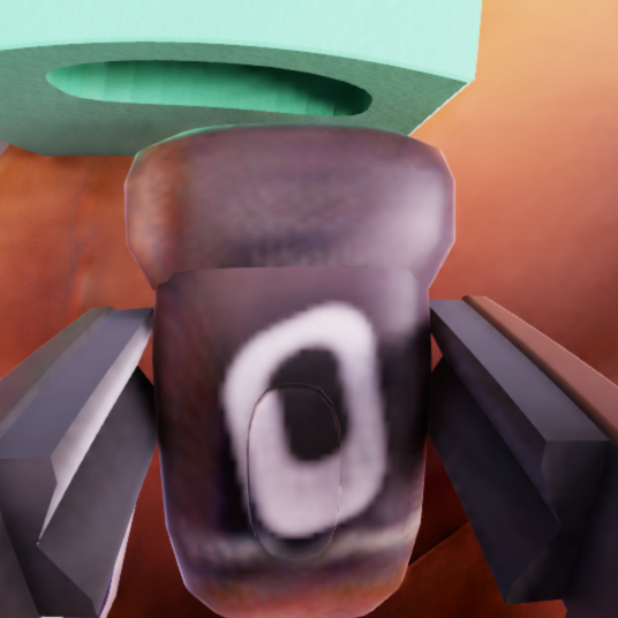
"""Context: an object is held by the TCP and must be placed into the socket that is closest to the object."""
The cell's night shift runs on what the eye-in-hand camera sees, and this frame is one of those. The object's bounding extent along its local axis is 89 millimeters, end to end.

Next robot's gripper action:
Tilt the object's back end 8 deg to the left, pivoting on its leading end. Move the object 15.1 mm to the left and 6.7 mm away from the viewer. Then guide it straight in.
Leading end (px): (289, 135)
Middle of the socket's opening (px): (207, 87)
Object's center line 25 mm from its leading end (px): (291, 277)
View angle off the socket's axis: 74 deg
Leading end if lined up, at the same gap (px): (200, 133)
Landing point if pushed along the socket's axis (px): (295, 86)
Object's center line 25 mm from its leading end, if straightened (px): (270, 275)
